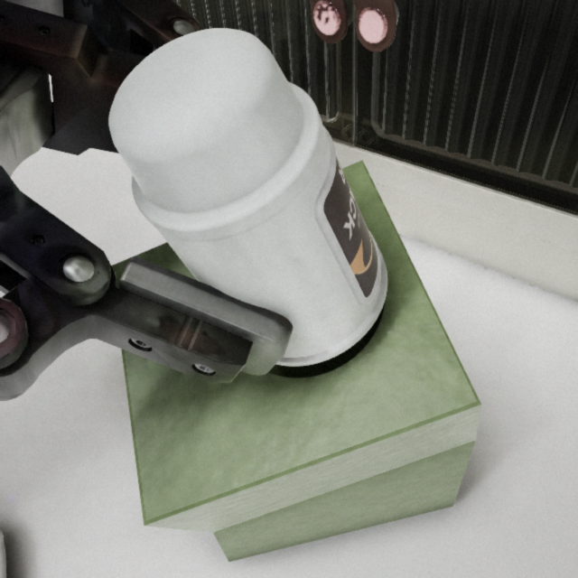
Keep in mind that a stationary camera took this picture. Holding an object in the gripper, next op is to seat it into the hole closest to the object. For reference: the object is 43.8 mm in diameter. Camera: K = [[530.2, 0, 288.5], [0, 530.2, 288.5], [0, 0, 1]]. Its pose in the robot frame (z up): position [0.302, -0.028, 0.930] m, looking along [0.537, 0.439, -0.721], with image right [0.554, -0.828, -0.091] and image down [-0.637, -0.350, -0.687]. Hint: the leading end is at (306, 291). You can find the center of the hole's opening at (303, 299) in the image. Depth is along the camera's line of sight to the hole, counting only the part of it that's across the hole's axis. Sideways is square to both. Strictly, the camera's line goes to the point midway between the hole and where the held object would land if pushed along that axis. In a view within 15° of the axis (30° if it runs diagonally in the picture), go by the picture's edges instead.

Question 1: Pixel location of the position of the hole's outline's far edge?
(270, 242)
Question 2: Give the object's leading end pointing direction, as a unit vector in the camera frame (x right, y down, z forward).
[0.34, 0.50, 0.80]
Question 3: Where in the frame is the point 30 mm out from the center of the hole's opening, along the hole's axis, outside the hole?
(270, 244)
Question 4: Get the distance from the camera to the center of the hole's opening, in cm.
14.6 cm
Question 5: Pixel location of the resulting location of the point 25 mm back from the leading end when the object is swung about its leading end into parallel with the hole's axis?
(279, 243)
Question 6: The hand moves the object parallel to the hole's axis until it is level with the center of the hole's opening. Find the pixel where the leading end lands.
(311, 299)
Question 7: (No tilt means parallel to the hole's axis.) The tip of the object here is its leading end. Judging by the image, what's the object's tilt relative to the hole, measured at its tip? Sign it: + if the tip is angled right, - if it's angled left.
2°
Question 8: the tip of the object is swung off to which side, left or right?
right
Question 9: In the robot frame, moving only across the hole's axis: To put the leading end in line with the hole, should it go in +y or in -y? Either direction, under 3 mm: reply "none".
none
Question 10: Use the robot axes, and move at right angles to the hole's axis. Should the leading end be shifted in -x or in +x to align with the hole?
-x
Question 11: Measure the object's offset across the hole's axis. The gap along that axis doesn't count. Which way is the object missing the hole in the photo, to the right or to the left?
It's missing it to the right.
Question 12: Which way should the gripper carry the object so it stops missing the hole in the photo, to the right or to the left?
It should carry it to the left.
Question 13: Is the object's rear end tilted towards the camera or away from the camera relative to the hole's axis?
away
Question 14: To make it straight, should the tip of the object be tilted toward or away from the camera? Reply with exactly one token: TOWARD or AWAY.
AWAY
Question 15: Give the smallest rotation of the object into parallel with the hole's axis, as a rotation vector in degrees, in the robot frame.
[6, -2, 2]
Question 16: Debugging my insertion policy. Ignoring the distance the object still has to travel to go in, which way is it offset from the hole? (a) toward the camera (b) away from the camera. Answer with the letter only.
a
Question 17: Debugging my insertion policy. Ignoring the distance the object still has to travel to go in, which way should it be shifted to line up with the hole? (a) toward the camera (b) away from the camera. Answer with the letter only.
b
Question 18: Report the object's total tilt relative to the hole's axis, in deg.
7
